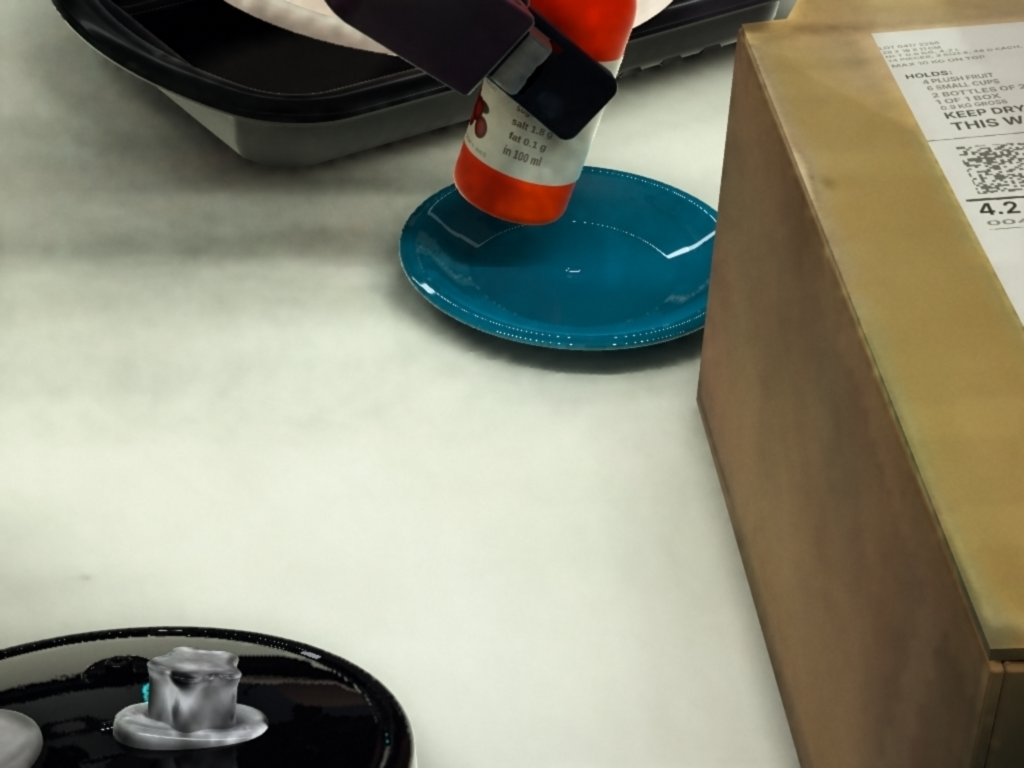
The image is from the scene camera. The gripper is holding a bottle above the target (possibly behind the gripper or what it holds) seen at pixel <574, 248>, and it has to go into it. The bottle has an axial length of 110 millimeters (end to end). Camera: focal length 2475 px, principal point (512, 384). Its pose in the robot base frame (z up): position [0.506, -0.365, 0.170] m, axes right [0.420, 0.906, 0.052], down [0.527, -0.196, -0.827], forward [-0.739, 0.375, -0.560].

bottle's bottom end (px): (506, 200)
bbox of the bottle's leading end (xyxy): [453, 172, 559, 228]
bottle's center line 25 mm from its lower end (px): (534, 122)
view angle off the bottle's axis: 66.1°
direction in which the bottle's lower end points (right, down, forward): [-0.30, 0.83, 0.47]
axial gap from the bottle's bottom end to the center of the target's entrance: 8.0 mm
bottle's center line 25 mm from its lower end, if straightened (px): (511, 121)
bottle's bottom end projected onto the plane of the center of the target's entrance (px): (505, 224)
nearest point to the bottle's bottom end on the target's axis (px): (576, 223)
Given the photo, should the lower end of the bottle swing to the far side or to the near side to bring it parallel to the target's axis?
far side
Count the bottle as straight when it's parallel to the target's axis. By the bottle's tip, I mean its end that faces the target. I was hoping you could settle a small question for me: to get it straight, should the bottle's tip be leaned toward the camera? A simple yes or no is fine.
No
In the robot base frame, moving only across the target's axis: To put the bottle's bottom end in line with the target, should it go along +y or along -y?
+y
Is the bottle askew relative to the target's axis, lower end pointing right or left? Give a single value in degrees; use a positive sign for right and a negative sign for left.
-14.5
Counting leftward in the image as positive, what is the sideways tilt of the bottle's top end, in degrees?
-14.5°
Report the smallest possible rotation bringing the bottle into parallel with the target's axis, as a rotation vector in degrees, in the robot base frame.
[15, -2, 0]
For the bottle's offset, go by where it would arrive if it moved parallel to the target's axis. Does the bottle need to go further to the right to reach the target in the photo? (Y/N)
Y
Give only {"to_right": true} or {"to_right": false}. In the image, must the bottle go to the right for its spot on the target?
{"to_right": true}
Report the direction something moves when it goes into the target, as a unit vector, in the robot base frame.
[0.00, 0.00, -1.00]
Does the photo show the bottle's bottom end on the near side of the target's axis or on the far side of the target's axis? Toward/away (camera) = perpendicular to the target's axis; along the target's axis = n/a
far side
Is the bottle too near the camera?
No
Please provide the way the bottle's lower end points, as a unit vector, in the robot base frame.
[-0.04, -0.26, -0.96]
